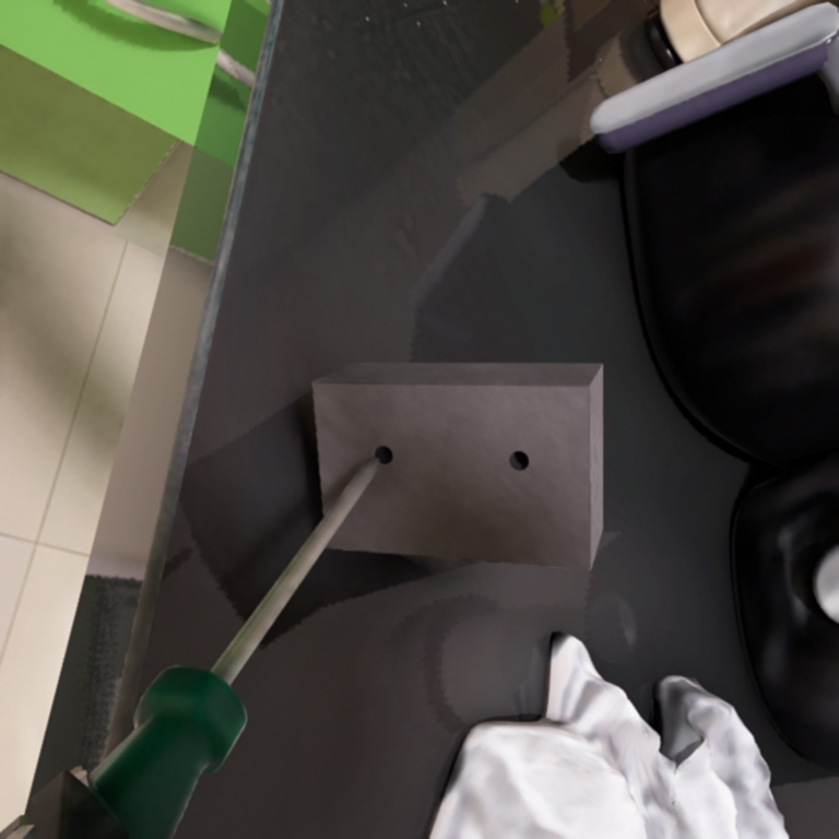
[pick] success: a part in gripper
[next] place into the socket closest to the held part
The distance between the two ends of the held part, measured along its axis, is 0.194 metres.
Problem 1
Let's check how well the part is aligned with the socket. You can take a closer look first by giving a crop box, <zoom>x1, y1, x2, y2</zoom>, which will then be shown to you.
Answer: <zoom>310, 430, 420, 540</zoom>
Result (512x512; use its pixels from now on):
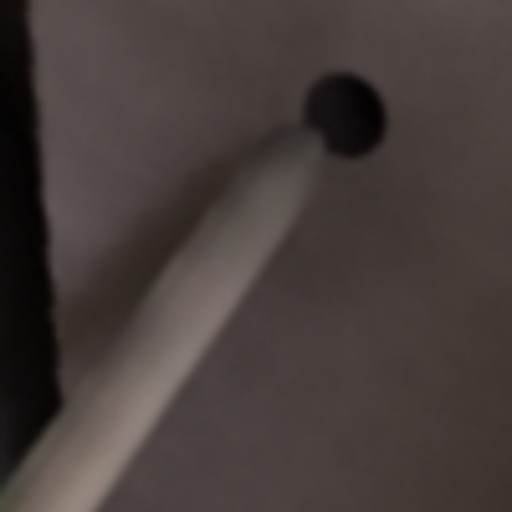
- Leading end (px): (303, 144)
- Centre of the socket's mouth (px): (345, 115)
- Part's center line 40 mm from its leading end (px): (62, 486)
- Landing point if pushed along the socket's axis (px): (343, 113)
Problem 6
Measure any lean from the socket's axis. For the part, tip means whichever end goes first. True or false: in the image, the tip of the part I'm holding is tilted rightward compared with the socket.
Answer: False
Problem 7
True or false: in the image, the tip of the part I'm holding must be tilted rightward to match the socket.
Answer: True
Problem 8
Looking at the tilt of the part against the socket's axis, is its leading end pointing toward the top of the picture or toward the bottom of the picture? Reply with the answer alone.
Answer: Up
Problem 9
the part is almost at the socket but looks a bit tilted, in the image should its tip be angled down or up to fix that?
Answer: its tip should be angled down.
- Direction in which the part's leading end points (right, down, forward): [0.27, -0.40, 0.88]
